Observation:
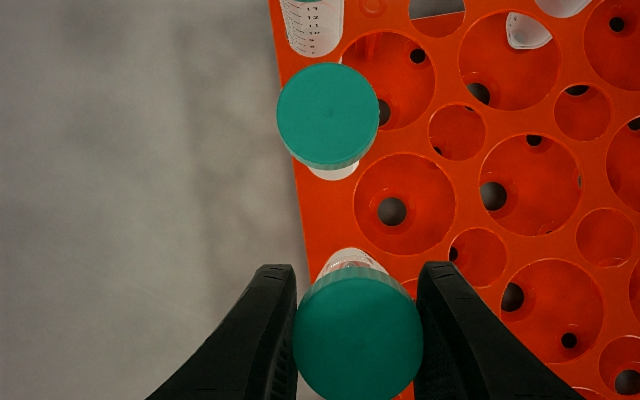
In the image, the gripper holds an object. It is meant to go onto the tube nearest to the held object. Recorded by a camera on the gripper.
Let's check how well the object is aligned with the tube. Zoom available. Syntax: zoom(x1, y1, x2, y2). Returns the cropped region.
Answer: zoom(260, 180, 480, 400)
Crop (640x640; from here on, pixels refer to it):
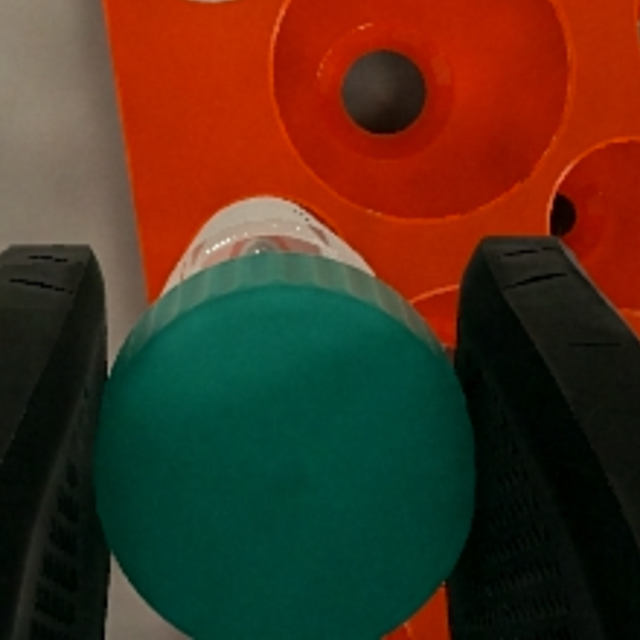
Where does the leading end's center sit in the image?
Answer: [281, 430]
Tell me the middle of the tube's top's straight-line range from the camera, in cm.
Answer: 14.2 cm
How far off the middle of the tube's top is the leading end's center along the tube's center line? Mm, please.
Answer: Hard to tell when looking along the axis: about 14 to 29 mm. A side view would help.
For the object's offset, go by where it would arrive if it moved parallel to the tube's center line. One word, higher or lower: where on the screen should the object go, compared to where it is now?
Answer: higher
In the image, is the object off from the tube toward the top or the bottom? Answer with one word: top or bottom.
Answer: bottom
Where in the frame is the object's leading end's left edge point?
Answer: [99, 430]
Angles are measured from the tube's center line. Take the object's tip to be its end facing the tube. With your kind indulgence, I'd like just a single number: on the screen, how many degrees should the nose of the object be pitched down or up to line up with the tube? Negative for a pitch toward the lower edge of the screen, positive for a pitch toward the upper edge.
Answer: -7°
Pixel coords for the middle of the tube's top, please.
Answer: [273, 340]
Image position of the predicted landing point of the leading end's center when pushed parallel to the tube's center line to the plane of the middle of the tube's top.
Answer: [275, 395]
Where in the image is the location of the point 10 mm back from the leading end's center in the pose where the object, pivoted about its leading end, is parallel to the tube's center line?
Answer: [285, 453]
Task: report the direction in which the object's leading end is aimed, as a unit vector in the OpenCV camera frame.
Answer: [0.03, -0.06, 1.00]
